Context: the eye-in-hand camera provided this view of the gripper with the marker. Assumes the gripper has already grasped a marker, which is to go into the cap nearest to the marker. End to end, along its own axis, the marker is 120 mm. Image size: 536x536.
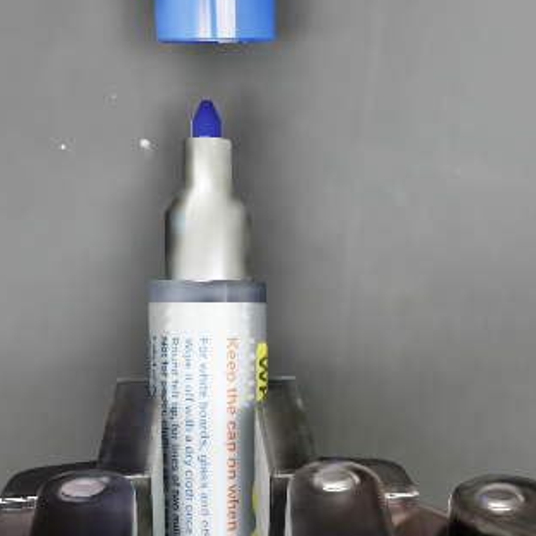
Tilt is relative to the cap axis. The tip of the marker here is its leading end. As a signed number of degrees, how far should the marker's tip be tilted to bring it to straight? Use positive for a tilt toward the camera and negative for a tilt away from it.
+14°
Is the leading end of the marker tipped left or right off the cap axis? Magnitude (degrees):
2 degrees right
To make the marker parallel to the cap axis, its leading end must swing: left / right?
Left
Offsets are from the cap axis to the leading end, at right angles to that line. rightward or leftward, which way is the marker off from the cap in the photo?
leftward
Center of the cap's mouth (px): [216, 41]
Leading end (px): [206, 98]
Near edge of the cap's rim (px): [216, 40]
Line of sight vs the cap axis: 89 degrees
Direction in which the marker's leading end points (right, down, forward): [0.00, -1.00, -0.07]
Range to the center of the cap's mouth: 15.7 cm
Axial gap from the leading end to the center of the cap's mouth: 8 mm
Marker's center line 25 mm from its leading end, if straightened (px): [213, 262]
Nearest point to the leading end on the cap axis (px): [218, 98]
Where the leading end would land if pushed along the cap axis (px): [204, 41]
